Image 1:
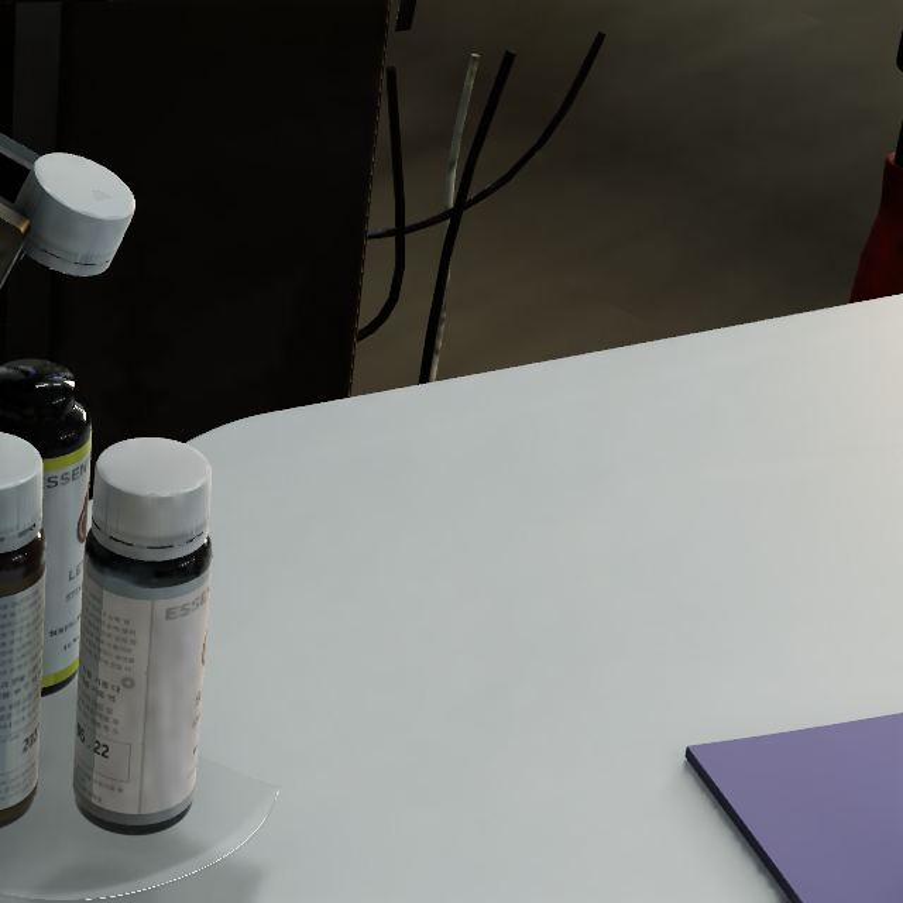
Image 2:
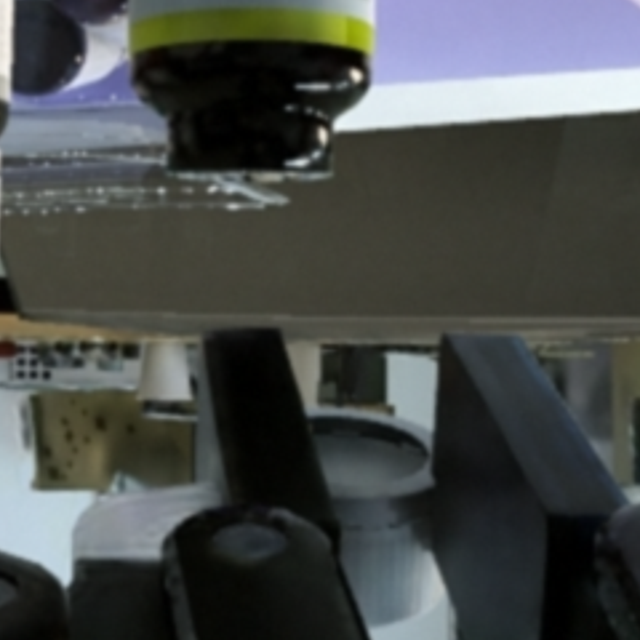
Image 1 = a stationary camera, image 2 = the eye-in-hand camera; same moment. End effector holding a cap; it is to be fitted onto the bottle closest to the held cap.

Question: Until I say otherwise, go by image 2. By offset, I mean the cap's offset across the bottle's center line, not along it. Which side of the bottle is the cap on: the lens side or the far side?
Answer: the far side
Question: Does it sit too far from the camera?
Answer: Yes.
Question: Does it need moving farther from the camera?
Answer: No.
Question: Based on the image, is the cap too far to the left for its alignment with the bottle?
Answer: No
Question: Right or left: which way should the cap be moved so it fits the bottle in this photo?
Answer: left
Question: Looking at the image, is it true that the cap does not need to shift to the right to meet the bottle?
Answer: Yes
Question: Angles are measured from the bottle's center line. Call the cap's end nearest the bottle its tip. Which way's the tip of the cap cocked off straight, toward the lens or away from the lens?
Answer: Toward
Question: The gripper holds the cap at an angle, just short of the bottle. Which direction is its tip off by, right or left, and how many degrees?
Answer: Right, 2 degrees
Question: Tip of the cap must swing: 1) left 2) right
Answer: 1
